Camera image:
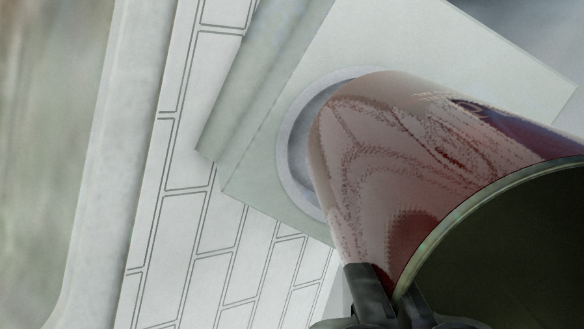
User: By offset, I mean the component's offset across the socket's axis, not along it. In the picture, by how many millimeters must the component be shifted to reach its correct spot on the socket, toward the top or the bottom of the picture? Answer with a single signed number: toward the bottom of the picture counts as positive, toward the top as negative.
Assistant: +12 mm
